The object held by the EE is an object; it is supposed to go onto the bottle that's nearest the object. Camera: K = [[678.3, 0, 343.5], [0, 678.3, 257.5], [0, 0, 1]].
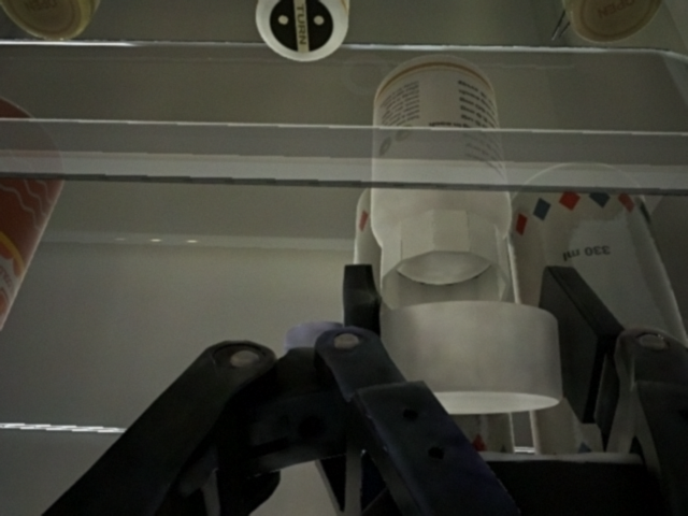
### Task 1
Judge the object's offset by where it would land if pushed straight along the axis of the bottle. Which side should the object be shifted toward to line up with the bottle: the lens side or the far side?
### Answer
the far side

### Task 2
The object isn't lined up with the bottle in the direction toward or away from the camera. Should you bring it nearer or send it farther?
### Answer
Farther

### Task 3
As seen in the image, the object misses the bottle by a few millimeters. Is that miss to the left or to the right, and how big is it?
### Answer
To the right, 4 mm

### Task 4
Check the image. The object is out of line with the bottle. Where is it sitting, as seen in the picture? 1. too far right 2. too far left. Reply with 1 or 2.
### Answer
1

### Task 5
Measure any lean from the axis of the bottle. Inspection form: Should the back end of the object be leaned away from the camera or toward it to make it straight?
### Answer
The back end should be leaned 19.1° toward the camera.
